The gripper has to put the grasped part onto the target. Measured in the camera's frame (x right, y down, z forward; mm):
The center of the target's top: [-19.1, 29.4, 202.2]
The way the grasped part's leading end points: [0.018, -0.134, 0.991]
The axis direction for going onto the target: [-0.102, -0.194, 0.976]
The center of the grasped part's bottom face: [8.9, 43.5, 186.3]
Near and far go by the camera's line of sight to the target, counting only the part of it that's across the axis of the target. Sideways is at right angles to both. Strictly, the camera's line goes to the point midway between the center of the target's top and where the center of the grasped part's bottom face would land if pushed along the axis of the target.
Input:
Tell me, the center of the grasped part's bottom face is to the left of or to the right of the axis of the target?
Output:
right
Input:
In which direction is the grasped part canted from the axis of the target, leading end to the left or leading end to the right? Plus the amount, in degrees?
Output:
right, 6.1°
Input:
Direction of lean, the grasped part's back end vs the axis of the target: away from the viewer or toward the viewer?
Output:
toward
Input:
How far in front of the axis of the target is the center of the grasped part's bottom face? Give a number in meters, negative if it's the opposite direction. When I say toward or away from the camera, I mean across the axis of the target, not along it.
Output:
-0.0153
